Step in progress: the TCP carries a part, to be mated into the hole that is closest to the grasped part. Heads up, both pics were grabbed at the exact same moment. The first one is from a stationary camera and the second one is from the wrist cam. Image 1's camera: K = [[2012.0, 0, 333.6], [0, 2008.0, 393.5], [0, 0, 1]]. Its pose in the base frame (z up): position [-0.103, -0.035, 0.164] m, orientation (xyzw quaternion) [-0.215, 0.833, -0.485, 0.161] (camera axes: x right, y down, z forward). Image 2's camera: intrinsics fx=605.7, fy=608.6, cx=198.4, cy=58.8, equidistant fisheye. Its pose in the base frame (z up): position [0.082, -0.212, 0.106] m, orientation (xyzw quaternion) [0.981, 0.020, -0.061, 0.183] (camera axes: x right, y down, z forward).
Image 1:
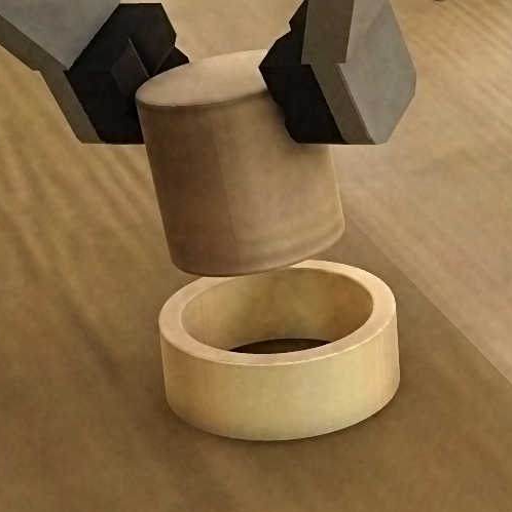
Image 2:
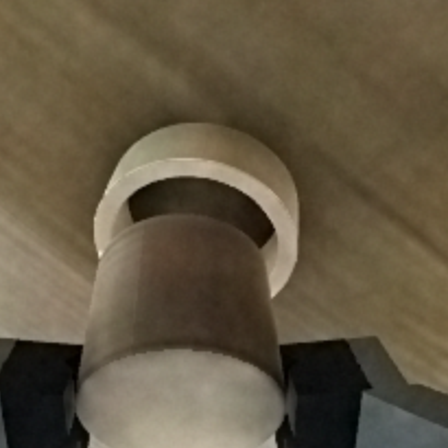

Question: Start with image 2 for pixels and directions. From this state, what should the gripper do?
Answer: Swing the part's tail end 8 deg left, pivoting on its leading end. Shift the part 4.1 mm farther from the camera. Then slide it straight in.
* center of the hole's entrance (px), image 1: [277, 309]
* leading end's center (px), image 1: [258, 245]
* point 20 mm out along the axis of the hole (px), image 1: [268, 200]
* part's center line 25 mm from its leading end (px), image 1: [228, 99]
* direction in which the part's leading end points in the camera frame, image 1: [0.17, 0.90, 0.40]
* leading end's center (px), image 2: [182, 278]
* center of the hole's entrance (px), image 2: [194, 248]
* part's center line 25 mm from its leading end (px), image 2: [180, 394]
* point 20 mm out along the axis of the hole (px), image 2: [178, 320]
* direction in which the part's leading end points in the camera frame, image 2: [-0.01, -0.37, 0.93]
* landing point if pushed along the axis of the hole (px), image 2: [193, 230]
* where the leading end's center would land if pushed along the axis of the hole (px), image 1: [264, 319]
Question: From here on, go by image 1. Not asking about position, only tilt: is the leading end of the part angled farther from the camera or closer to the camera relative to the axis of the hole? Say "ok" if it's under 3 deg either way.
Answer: closer
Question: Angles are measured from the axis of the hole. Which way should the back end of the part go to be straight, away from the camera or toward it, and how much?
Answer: Toward the camera, 5 degrees.
